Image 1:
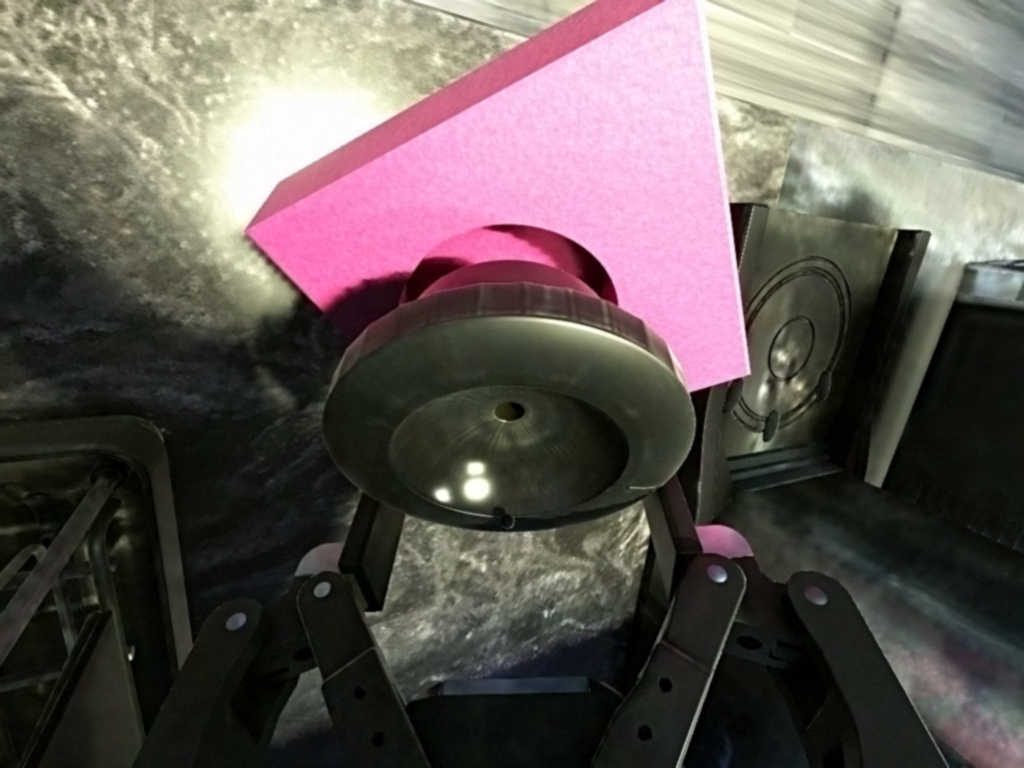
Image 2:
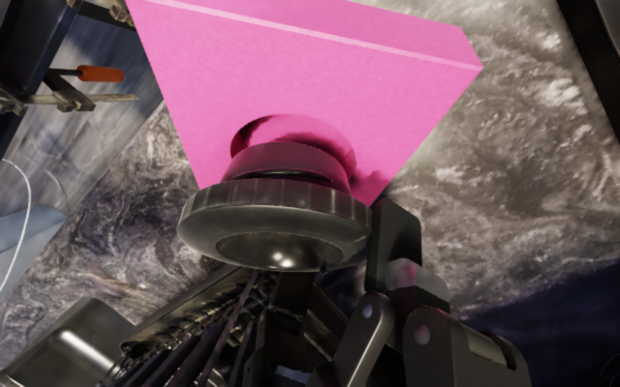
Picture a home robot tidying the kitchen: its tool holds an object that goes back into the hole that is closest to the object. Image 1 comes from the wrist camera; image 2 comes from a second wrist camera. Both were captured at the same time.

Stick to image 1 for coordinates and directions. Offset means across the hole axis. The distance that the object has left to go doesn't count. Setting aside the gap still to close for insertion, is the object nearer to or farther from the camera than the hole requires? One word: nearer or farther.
nearer

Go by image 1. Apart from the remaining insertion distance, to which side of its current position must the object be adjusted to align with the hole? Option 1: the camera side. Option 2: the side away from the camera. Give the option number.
2

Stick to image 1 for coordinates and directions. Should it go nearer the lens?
No
